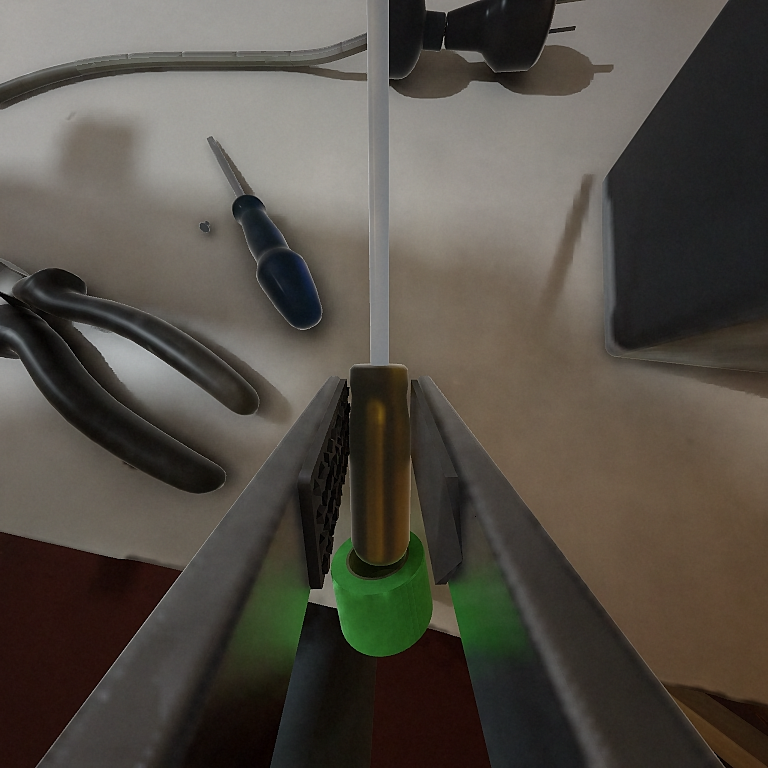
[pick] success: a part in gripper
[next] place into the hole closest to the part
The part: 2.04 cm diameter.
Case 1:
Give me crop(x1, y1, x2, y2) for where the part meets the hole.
crop(230, 340, 540, 650)
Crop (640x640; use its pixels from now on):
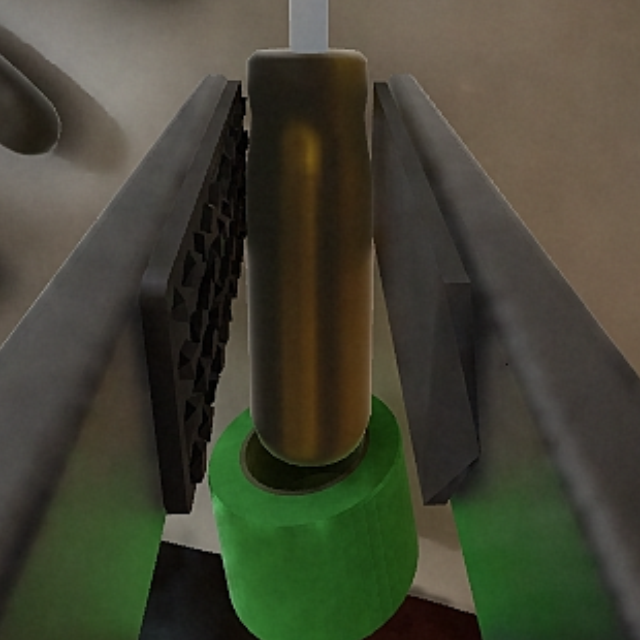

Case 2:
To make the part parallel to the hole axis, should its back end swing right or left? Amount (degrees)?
left, 8 deg

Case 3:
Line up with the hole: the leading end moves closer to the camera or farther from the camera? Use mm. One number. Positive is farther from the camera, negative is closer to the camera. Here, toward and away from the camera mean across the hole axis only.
2

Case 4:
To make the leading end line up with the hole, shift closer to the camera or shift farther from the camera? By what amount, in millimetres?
farther, 2 mm

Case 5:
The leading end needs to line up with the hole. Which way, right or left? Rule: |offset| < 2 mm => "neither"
neither

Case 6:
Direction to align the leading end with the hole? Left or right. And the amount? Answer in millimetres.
left, 1 mm

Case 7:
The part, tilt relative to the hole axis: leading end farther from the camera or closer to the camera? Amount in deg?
farther, 5 deg

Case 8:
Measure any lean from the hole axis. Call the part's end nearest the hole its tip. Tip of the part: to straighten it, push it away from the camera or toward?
Toward

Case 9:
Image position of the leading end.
[310, 432]

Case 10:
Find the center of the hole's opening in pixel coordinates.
[304, 442]

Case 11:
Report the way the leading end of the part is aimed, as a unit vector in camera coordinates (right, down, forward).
[0.01, 0.99, 0.16]

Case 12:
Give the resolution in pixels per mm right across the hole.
5.8

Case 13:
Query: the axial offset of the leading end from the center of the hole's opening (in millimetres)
3 mm

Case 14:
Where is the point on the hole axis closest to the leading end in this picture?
[301, 425]
